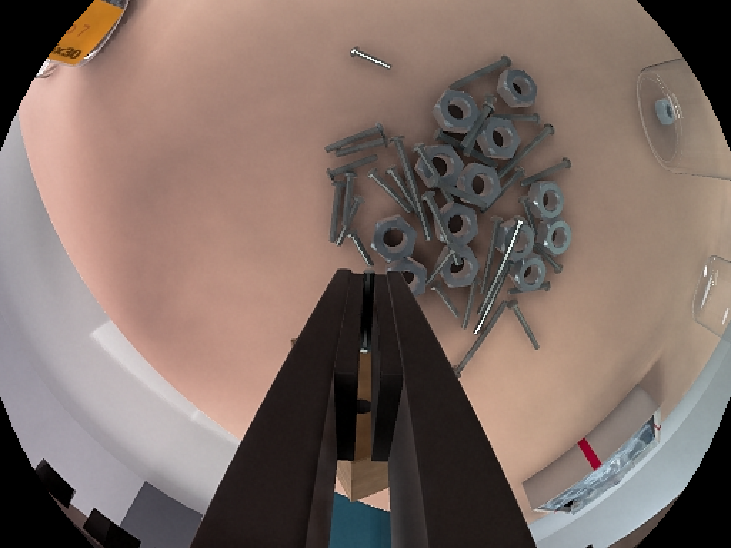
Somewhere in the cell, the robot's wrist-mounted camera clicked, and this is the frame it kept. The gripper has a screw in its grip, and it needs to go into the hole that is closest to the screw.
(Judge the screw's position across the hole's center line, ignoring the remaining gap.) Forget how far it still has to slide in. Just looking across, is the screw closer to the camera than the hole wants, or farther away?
farther away
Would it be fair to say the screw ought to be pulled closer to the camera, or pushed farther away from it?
pulled
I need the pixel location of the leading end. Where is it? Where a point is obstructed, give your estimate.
[365, 351]
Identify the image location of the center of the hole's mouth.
[361, 406]
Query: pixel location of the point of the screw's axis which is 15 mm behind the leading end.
[367, 304]
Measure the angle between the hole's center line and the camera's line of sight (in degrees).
43
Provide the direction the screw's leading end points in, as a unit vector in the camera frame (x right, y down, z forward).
[-0.04, 0.96, 0.29]
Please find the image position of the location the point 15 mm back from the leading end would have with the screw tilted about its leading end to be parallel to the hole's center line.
[367, 305]
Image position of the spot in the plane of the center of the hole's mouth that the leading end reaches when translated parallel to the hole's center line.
[362, 402]
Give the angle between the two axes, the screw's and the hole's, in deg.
1
